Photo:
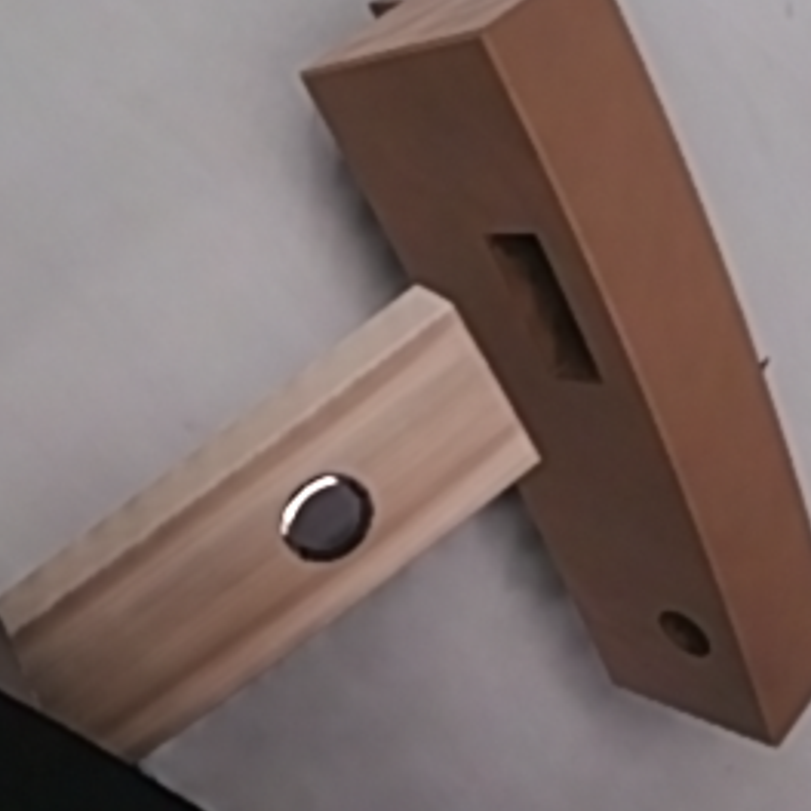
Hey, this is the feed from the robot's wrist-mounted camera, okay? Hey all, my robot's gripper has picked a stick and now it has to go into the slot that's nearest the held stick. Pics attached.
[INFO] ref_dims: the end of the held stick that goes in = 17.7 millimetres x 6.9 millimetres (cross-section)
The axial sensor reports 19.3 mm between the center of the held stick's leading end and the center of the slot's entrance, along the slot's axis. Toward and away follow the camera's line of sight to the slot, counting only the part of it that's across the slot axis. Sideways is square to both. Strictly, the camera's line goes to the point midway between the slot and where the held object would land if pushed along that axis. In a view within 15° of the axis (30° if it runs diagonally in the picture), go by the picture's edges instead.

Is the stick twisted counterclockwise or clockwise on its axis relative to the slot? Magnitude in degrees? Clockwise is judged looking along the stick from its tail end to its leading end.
2 degrees clockwise
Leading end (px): [481, 372]
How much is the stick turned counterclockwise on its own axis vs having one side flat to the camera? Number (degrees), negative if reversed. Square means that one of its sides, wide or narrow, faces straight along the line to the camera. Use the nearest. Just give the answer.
-31
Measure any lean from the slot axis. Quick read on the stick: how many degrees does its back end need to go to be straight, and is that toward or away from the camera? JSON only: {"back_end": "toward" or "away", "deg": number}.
{"back_end": "toward", "deg": 16}
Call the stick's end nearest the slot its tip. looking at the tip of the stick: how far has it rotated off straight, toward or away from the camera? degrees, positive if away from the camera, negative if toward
-16°
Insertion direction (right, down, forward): [0.73, -0.60, 0.33]
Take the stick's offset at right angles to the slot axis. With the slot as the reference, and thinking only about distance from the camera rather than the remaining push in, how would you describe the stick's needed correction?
Further from the camera
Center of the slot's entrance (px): [544, 309]
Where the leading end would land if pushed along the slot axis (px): [609, 248]
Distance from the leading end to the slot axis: 15 mm
